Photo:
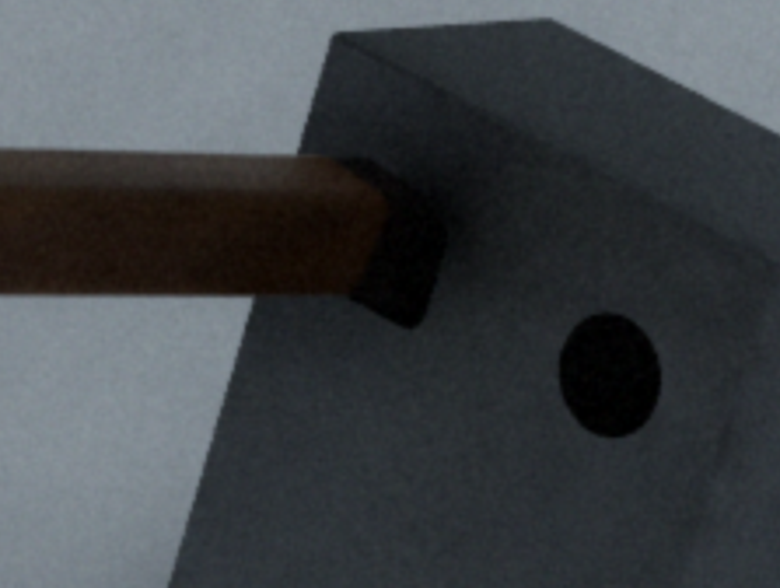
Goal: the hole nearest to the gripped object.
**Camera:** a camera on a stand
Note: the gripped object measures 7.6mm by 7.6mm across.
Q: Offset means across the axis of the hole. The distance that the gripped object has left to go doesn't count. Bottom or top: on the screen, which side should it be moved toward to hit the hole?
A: bottom

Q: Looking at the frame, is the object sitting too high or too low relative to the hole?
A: Too high
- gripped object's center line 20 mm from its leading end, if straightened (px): (188, 247)
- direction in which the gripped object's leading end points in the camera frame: [0.60, -0.01, 0.80]

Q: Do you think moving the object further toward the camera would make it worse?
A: Yes

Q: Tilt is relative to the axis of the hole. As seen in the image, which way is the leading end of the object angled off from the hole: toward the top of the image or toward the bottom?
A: bottom

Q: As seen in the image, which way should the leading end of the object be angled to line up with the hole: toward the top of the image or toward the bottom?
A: top

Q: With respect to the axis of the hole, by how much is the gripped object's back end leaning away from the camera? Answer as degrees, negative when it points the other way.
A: -1
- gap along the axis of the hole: 2 mm
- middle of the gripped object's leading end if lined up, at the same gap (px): (373, 258)
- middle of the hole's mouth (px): (390, 256)
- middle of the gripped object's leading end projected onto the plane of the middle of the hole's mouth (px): (399, 224)
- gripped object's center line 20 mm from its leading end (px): (191, 223)
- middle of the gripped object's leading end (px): (382, 225)
